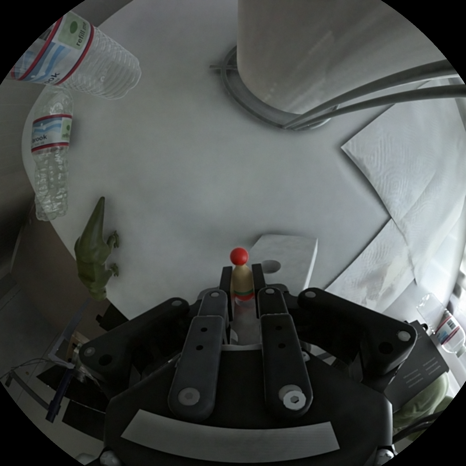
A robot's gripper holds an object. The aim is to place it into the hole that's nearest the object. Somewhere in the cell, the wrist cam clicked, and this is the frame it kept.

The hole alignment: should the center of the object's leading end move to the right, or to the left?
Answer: Right
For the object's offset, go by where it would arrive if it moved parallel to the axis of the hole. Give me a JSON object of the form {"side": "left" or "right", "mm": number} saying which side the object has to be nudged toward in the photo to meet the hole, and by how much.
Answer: {"side": "right", "mm": 2.9}
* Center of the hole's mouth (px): [249, 297]
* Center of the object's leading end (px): [245, 295]
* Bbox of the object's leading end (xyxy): [236, 289, 254, 302]
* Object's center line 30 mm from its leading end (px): [239, 261]
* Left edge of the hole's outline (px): [235, 299]
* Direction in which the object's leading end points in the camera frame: [0.15, 0.90, 0.41]
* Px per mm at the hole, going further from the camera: 0.9
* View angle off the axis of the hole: 47°
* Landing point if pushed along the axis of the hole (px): [245, 296]
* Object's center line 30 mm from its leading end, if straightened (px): [239, 261]
